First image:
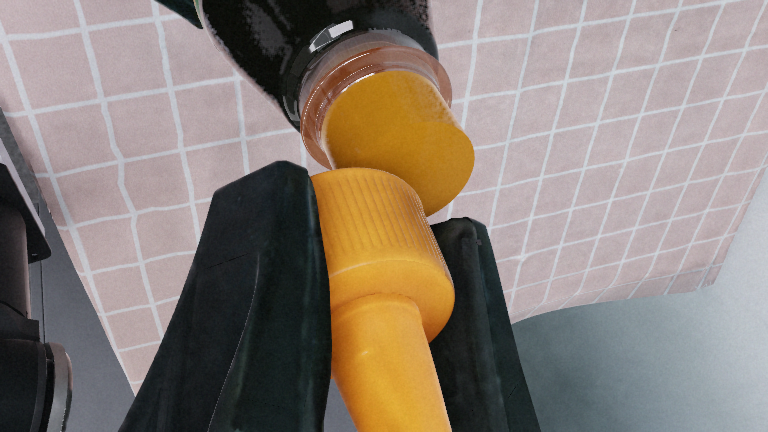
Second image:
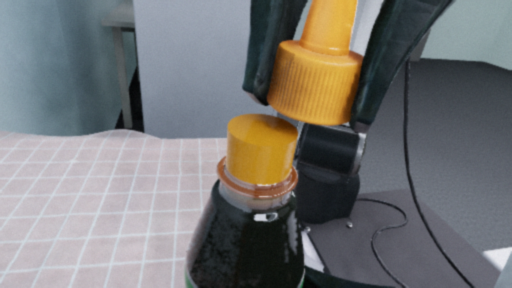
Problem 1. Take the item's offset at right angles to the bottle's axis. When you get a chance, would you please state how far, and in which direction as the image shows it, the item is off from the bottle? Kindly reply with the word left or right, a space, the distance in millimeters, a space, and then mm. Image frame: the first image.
left 16.5 mm
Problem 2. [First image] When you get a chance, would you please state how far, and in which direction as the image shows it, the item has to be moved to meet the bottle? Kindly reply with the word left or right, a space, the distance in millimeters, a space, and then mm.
right 16.5 mm
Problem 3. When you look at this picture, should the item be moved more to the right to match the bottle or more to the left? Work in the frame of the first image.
right
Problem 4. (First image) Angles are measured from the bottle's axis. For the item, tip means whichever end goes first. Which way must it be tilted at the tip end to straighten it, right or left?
left
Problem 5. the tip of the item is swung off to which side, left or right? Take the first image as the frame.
right
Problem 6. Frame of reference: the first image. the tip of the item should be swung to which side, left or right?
left
